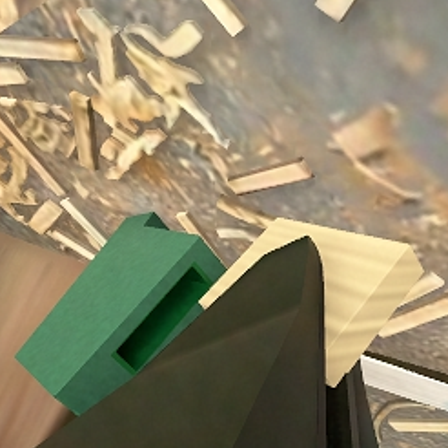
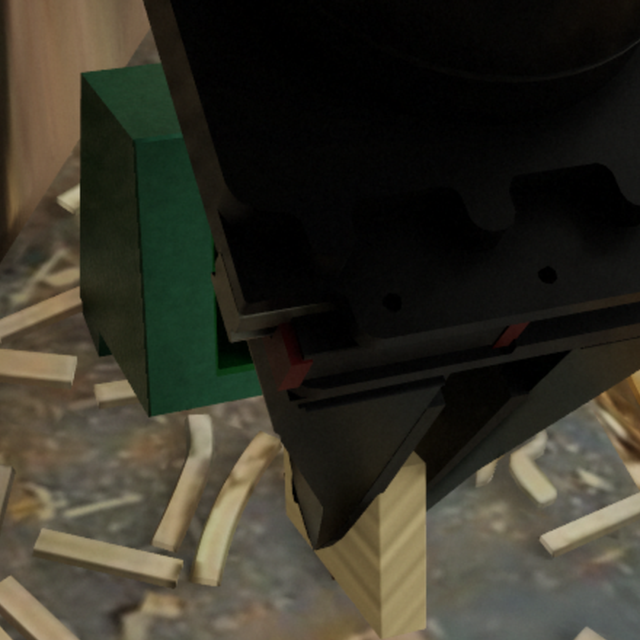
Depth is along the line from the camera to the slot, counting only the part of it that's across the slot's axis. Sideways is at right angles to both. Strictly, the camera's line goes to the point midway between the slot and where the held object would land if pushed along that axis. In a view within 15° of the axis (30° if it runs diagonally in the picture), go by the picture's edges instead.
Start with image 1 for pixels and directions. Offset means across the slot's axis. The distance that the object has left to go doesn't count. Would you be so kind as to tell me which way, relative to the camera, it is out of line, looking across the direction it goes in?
Away from the camera
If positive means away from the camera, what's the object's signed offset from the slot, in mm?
+4.6 mm
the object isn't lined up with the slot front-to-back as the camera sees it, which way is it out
back, away from the camera
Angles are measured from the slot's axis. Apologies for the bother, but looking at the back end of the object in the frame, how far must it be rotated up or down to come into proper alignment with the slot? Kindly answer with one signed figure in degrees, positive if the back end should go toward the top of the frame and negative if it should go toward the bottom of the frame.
+4°
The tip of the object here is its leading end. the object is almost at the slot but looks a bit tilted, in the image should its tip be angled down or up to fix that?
its tip should be angled down.
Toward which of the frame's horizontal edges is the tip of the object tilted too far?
Toward the top edge
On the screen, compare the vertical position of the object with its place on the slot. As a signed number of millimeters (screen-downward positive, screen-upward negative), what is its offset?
-18.6 mm
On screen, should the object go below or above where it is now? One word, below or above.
below
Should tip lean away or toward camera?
toward
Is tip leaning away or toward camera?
away
